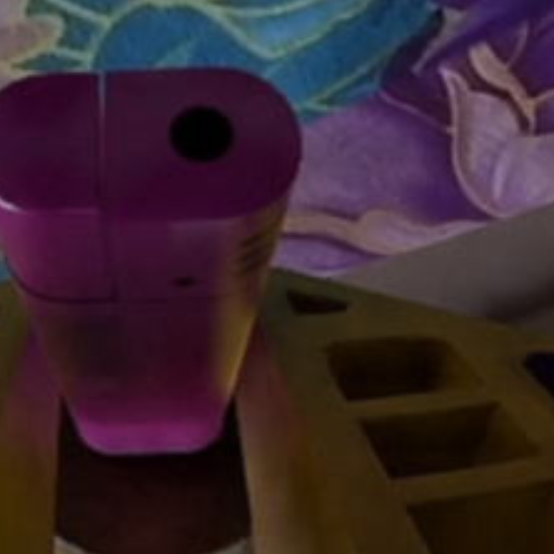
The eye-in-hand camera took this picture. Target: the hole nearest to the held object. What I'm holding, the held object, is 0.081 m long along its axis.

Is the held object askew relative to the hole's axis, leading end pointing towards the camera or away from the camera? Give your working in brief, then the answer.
Leading end at (149, 418)
50 mm back along its center line: (142, 304)
If it were straight, that would be at (140, 176)
The difference has a component of 114.9 px towards the camera
At about 8.41 px/mm, that's 114.9 / 8.41 = 13.7 mm
Its rear end leans asin(13.7 / 50) = 16° that way, so its leading end points away from the camera
So: Away
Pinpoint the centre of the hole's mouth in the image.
(149, 425)
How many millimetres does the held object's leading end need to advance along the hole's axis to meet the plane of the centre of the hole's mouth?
3.0 mm
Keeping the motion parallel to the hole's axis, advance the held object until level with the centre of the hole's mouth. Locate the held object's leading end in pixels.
(149, 427)
